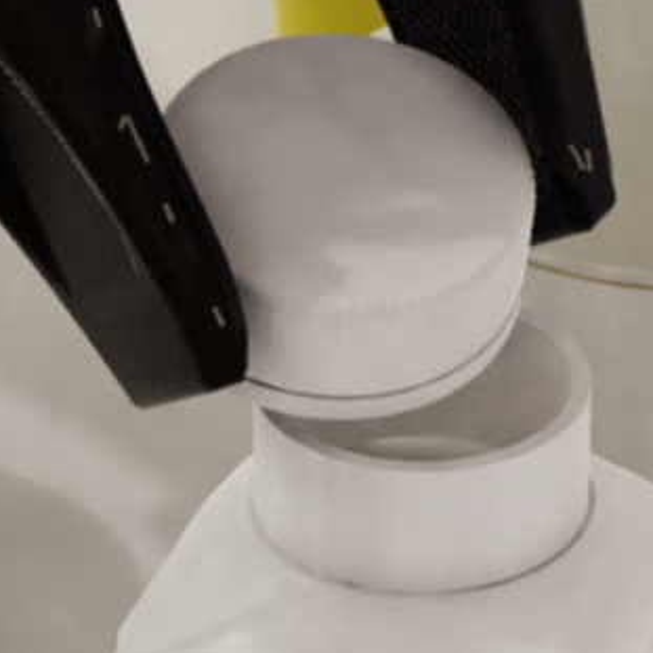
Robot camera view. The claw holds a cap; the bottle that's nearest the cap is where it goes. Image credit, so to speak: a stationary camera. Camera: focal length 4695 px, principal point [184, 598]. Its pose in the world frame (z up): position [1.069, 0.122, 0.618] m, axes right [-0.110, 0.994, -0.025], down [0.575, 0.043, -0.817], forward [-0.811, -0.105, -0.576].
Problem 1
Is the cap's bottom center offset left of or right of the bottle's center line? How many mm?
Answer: left, 10.0 mm
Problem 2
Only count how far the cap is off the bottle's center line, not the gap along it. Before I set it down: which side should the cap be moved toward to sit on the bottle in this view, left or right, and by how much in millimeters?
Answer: Right, 10.0 millimeters
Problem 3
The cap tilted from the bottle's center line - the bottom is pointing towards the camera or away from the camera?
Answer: away
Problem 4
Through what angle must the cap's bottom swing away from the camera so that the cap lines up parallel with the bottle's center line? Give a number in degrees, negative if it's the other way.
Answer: -16.9
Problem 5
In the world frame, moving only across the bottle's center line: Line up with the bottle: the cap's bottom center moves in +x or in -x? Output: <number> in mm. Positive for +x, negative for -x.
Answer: 6.8
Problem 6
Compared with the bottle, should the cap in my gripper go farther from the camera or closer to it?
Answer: It should go closer to the camera.
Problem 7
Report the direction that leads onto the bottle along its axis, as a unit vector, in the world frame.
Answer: [0.00, 0.00, -1.00]
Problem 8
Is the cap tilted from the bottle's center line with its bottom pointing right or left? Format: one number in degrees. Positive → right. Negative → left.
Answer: -5.1
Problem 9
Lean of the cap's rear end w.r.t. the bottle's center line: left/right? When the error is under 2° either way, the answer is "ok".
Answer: right
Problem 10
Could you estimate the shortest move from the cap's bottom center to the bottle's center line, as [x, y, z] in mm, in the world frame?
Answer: [6.8, 10.6, 0.0]
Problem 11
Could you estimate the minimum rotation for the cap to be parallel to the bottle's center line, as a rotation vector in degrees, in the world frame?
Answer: [6, -16, 0]
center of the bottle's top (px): [421, 377]
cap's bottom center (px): [329, 271]
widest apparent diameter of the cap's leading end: 384 px
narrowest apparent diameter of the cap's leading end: 286 px
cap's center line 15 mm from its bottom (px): [340, 177]
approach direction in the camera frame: [0.03, 0.82, 0.58]
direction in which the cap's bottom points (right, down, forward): [-0.06, 0.61, 0.79]
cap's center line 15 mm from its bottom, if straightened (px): [328, 151]
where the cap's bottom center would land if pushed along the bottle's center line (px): [329, 341]
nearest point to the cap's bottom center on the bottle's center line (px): [422, 307]
